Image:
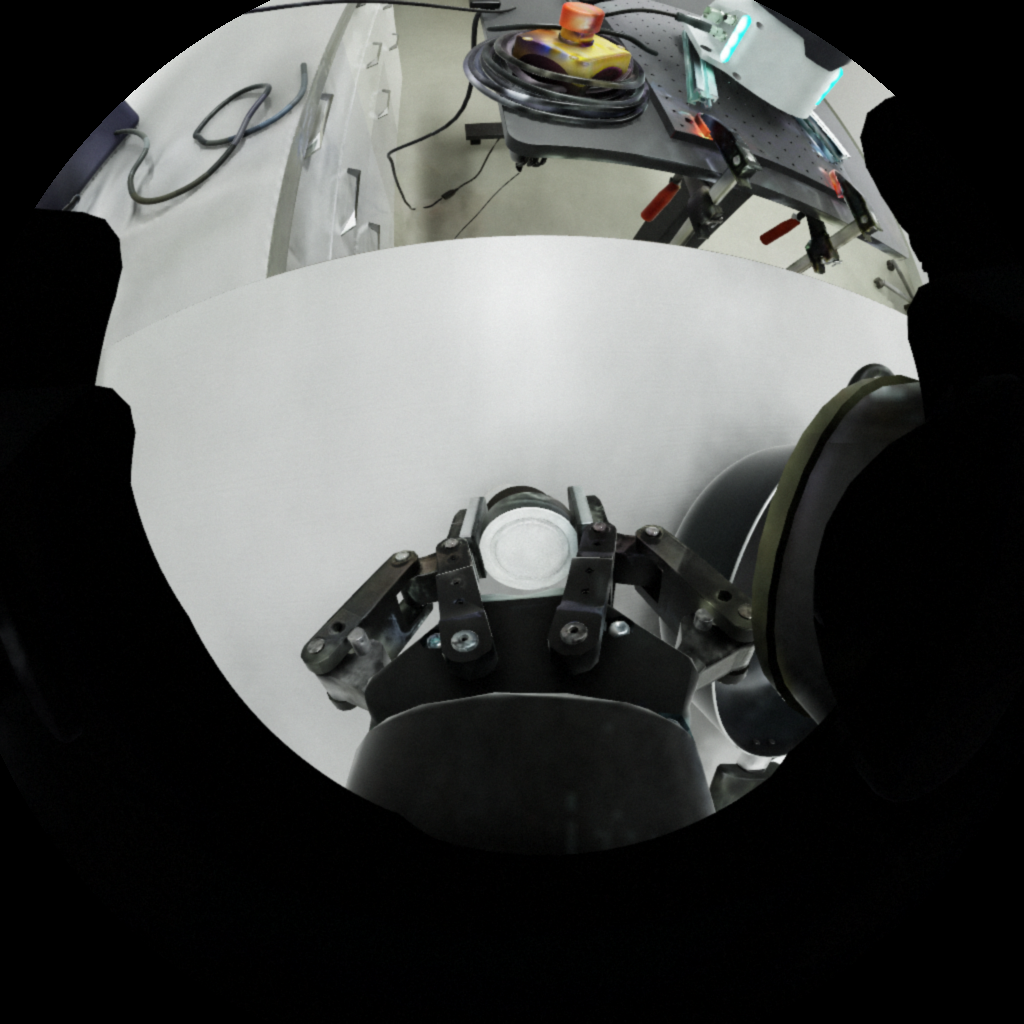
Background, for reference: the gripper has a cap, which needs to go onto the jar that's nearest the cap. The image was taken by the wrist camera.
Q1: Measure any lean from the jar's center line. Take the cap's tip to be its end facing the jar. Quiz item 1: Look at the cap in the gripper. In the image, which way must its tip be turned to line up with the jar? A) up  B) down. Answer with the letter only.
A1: B

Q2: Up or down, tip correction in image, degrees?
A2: Down 25.9°

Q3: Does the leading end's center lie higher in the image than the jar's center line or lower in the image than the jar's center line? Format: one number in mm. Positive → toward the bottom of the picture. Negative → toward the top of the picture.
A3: 0.1

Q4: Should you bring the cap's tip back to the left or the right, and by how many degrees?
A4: The left, 5.3°

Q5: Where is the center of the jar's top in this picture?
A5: x=521, y=526

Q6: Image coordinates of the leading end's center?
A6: x=528, y=534

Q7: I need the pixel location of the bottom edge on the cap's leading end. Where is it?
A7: x=527, y=571

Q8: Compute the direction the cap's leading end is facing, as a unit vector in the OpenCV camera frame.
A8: [0.01, -0.51, 0.86]

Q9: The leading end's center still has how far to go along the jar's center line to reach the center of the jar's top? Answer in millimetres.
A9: Can't tell exactly when looking along the axis: roughly 10 to 30 mm. A side view would help.

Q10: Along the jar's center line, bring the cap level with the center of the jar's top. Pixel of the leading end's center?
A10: x=521, y=527
